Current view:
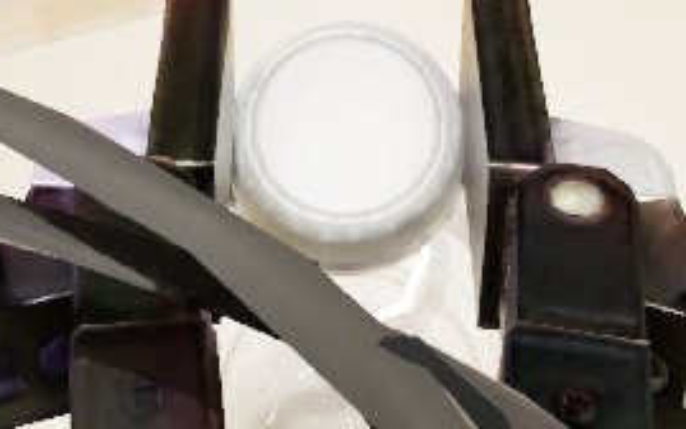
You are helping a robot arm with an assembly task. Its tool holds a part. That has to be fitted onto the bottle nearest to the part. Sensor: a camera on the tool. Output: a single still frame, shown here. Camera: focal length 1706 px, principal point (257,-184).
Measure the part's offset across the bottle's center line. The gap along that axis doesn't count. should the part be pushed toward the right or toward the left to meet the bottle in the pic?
toward the right
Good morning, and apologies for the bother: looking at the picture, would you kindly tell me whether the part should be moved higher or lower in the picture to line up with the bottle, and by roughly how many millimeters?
Higher, by 4.0 mm
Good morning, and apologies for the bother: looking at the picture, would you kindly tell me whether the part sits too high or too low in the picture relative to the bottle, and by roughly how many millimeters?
Too low, by 4.0 mm
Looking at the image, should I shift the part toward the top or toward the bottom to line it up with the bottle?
Shift it toward the top of the image.
